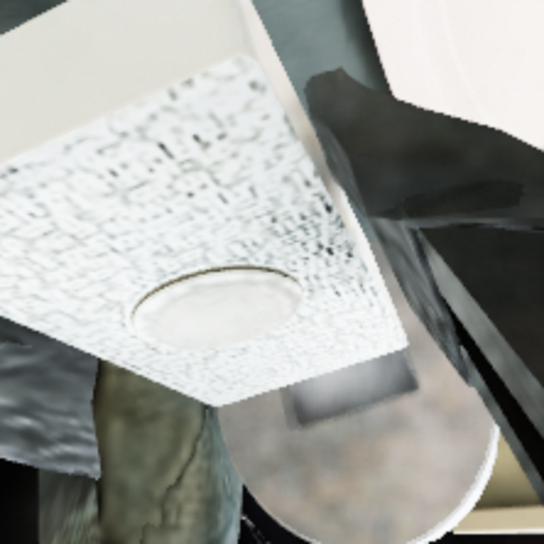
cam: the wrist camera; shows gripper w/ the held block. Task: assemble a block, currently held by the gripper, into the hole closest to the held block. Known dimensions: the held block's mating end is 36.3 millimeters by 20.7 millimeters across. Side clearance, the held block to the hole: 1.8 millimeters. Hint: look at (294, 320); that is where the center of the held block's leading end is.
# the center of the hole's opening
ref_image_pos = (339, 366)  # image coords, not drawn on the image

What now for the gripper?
Shift the block 7 mm left and 8 mm toward the top of the picture. Then guide it straight in.
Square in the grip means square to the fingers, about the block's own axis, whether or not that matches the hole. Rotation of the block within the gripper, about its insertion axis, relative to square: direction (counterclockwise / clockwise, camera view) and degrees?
clockwise, 2°
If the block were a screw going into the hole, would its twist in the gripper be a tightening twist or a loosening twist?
It would be a tightening twist of 2 degrees.
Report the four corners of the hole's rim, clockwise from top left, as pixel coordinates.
(270, 346), (385, 304), (420, 389), (288, 432)
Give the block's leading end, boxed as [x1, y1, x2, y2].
[203, 239, 410, 409]
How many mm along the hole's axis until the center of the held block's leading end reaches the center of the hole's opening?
65 mm
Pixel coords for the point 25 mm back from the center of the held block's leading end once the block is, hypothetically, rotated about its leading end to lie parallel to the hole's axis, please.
(241, 267)
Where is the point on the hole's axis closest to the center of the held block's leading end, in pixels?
(257, 285)
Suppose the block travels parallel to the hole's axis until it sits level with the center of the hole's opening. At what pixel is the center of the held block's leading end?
(368, 393)
